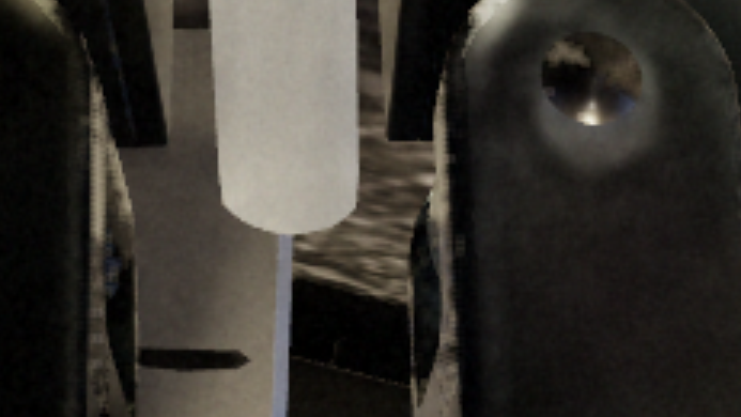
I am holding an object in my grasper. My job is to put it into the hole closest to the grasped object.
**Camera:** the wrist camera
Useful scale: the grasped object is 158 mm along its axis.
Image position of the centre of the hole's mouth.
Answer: (185, 360)
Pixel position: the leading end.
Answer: (291, 228)
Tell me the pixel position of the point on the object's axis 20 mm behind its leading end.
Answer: (282, 124)
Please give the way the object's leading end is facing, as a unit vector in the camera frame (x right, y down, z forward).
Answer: [0.06, 0.52, 0.85]
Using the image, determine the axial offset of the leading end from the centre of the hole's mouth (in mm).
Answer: 43
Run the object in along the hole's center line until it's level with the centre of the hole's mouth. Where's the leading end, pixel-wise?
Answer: (303, 340)
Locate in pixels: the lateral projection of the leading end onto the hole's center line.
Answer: (142, 252)
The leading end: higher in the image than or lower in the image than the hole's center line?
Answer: Higher
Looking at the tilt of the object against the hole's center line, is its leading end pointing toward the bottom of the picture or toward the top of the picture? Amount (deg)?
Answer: 8° down
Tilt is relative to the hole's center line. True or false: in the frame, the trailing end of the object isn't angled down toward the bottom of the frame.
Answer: True
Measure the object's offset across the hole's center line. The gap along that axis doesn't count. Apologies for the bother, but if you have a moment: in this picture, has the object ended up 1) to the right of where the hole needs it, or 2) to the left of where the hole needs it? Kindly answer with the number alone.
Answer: 1
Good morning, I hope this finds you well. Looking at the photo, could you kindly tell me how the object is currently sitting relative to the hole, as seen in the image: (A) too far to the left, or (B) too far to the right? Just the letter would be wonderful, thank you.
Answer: B
